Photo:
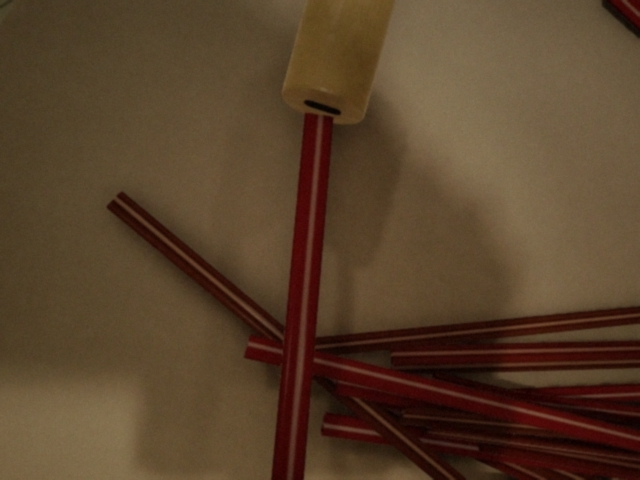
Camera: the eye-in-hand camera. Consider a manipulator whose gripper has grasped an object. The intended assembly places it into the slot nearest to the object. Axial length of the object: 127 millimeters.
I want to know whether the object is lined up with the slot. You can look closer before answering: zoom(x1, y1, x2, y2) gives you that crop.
zoom(230, 40, 460, 270)
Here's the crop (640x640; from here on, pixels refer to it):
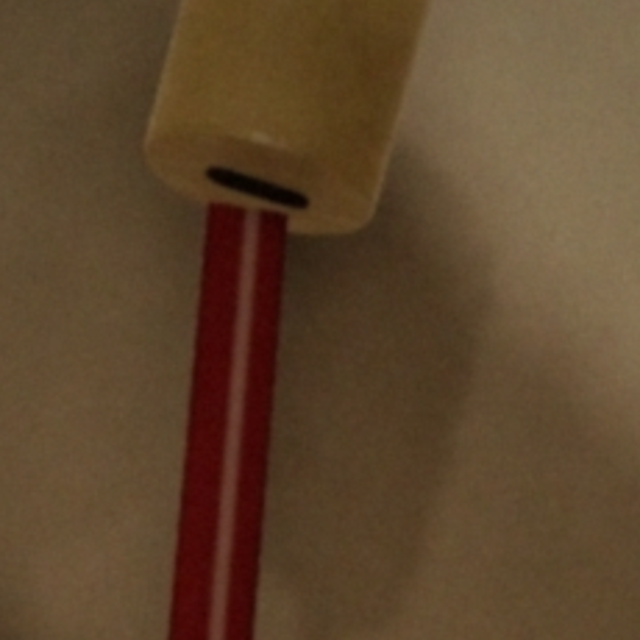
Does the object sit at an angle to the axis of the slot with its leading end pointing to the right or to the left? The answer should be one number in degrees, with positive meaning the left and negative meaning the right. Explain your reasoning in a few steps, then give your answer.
Leading end at (247, 212)
20 mm back along its center line: (224, 479)
If it were straight, that would be at (177, 474)
The difference has a component of 45.8 px to the right
At about 13.73 px/mm, that's 45.8 / 13.73 = 3.3 mm
Its back end leans asin(3.3 / 20) = 9° that way, so its leading end points to the left
=> 9
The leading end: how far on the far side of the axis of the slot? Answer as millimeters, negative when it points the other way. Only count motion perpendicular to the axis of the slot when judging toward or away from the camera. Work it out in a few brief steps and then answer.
Leading end at (247, 212), slot at (257, 188)
Gap along the axis ≈ 3.1 mm
Pushed straight in, it lands at (258, 171)
Its miss has a component of 16.7 px nearer to the camera
Scale that way ≈ 4.57 px/mm
Offset = 16.7 / 4.57 = 3.7 mm
=> -3.7
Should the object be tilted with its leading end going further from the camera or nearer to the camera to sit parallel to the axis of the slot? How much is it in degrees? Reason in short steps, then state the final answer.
If it were straight, the object would be seen about 73° from end-on
It's seen about 65° from end-on
Its back end leans 73 - 65 = 8° nearer to the camera, so its leading end points further from the camera
=> 8° nearer
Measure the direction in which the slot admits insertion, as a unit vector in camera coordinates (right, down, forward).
[0.26, -0.97, -0.02]
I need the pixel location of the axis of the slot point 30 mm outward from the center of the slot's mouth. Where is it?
(157, 562)
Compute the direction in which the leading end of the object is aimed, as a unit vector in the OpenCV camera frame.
[0.08, -0.99, 0.10]
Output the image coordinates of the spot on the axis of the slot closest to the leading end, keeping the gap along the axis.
(247, 227)
